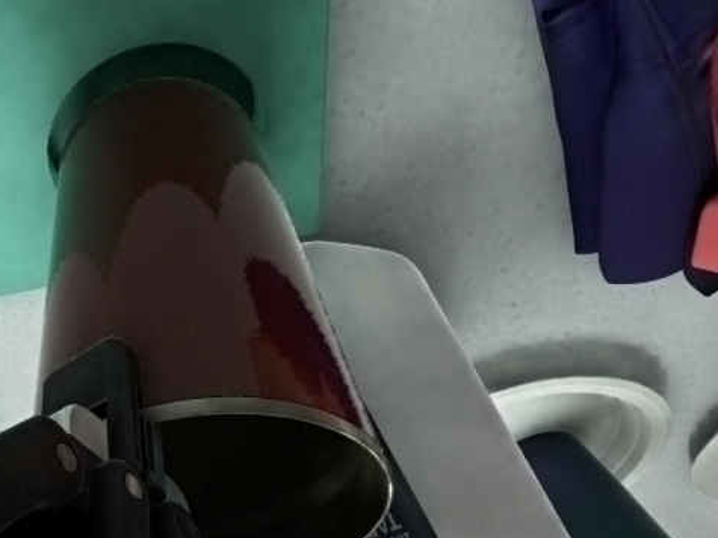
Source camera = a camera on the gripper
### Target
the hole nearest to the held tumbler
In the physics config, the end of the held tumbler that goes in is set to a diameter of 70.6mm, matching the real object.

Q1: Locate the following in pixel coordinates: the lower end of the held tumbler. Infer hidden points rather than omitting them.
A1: [158, 164]

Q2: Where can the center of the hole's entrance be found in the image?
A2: [156, 148]

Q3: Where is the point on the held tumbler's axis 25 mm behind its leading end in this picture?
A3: [164, 210]

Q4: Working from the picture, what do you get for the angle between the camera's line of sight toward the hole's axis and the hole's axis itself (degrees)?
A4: 34

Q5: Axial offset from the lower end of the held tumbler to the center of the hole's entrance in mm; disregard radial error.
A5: 5 mm

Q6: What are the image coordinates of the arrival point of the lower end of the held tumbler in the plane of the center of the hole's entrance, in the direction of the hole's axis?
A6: [156, 156]

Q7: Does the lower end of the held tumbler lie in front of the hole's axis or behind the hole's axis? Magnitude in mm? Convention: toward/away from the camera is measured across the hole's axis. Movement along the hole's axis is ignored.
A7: 3 mm behind

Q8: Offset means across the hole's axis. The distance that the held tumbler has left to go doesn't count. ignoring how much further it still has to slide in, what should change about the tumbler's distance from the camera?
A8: make it closer

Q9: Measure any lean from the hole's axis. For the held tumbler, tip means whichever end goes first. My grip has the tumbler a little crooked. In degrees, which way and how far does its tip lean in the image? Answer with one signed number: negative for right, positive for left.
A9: -5°

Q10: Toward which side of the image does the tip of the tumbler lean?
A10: Right

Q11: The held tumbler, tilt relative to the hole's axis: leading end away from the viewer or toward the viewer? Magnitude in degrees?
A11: 1° toward
